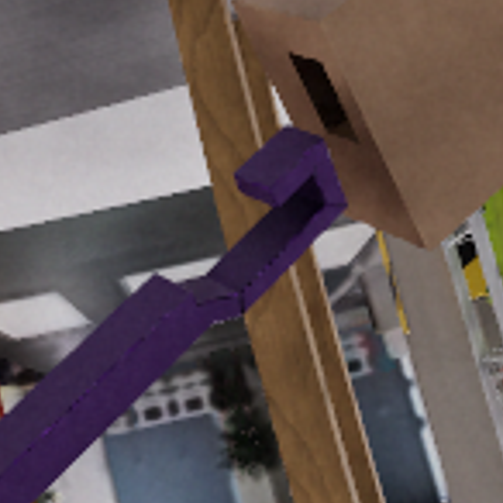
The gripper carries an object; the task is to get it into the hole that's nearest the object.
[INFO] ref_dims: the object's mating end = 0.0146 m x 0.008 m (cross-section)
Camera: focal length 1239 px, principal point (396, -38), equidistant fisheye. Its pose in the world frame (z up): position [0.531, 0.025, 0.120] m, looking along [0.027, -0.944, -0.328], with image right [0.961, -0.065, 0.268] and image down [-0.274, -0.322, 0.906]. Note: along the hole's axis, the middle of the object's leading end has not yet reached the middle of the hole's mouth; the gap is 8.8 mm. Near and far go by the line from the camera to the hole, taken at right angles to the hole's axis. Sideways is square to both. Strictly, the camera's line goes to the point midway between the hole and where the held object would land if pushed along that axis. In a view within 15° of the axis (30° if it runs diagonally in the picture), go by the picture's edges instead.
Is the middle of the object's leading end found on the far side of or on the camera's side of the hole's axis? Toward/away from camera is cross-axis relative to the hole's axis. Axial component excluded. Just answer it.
Camera's side

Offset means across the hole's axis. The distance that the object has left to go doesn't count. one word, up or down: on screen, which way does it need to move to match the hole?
up

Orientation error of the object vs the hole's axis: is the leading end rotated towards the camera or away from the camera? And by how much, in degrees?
Away, 6 degrees

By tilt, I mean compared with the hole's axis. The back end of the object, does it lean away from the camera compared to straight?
No

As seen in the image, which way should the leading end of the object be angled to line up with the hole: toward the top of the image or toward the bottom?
bottom

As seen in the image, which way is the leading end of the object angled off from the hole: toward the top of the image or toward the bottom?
top

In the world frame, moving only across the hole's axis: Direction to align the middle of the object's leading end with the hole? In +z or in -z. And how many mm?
-z, 6.8 mm

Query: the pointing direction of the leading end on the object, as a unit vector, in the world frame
[0.74, -0.42, -0.53]

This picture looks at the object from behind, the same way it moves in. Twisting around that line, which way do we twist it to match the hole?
Counterclockwise.

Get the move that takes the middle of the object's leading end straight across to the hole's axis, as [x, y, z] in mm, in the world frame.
[-4.0, -0.9, -6.8]

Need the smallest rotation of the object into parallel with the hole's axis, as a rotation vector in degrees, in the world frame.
[0, -6, 5]
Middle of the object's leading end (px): (318, 164)
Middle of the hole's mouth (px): (324, 98)
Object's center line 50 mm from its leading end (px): (85, 393)
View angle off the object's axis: 63 degrees
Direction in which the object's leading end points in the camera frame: [0.60, -0.55, 0.59]
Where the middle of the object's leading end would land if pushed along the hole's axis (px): (359, 131)
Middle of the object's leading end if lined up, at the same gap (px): (282, 130)
